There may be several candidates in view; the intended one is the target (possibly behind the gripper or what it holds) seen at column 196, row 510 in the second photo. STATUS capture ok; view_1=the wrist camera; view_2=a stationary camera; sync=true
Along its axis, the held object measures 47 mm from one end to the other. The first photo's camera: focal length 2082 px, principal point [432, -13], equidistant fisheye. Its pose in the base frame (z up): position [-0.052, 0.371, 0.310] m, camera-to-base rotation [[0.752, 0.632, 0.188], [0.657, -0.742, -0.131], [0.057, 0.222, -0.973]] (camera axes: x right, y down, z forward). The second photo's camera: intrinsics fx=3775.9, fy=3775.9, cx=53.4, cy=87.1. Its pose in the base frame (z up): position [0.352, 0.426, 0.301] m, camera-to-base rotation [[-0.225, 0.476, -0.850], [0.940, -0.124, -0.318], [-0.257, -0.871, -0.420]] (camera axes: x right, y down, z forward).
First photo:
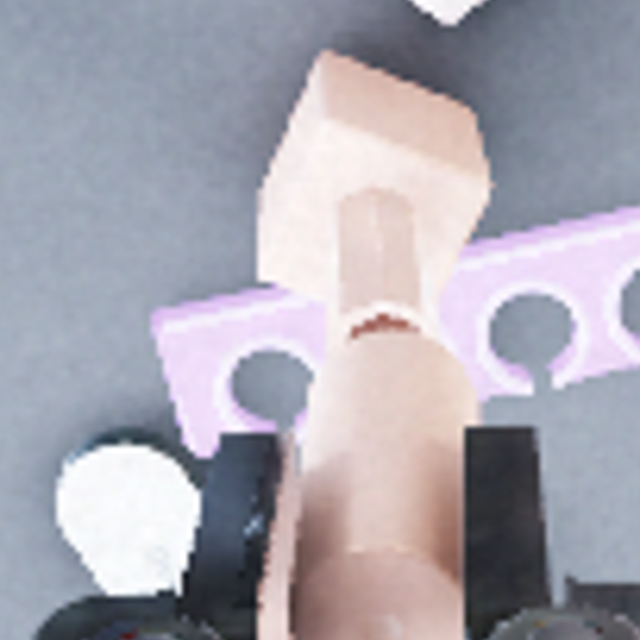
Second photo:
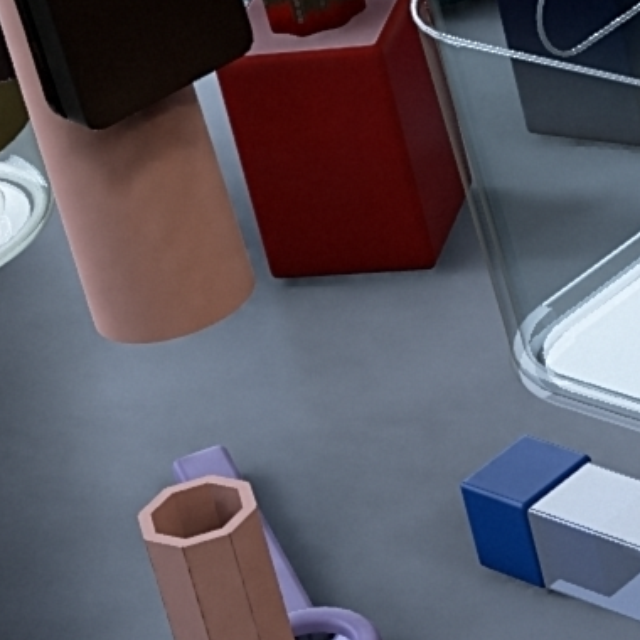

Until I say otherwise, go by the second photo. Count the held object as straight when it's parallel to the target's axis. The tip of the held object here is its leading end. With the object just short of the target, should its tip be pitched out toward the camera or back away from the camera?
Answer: Back away from the camera
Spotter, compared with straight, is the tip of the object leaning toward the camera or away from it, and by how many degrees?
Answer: Toward the camera, 3°
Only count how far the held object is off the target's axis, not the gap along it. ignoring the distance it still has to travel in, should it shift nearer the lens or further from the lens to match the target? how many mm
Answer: nearer the lens, 1.5 mm
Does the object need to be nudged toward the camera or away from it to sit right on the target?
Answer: Toward it
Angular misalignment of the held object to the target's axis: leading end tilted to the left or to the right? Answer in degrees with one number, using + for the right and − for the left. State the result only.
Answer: 1
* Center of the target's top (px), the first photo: [384, 354]
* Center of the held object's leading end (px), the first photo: [393, 407]
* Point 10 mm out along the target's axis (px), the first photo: [387, 387]
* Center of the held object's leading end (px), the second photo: [174, 301]
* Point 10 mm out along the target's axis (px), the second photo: [174, 434]
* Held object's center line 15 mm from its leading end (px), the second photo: [136, 178]
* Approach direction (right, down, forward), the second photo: [0.26, 0.87, 0.42]
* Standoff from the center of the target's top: 25.1 mm
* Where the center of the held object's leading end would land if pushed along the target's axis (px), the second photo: [230, 493]
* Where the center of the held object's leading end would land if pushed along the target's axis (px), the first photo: [385, 320]
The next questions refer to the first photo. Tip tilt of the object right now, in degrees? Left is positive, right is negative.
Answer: -4°
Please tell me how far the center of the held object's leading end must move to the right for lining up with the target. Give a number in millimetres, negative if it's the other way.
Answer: -0.4
